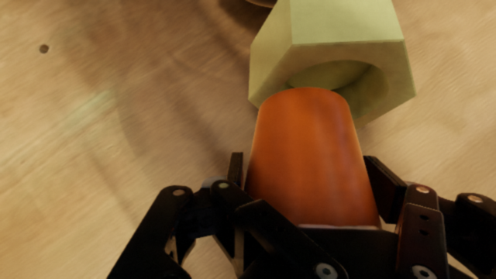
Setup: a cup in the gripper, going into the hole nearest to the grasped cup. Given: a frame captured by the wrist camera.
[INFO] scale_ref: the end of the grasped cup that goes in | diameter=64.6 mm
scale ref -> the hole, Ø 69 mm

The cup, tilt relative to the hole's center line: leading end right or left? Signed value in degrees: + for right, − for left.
2

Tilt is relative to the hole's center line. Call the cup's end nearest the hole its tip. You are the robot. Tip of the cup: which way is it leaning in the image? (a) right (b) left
a

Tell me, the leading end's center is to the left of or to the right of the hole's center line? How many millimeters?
left, 18.2 mm

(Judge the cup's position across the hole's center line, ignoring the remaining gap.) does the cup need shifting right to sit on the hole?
yes

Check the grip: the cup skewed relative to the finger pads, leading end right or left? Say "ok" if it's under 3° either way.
ok

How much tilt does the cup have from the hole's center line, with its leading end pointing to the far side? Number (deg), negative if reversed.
-5

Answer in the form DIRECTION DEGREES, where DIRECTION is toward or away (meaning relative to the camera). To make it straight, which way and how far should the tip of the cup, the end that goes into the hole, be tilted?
away 5
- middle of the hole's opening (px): (330, 98)
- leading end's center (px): (302, 108)
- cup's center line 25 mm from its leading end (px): (303, 144)
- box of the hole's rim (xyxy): [276, 59, 388, 125]
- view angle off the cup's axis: 61°
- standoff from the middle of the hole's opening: 5.6 mm
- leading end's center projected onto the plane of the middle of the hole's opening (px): (301, 101)
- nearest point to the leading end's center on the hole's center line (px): (331, 105)
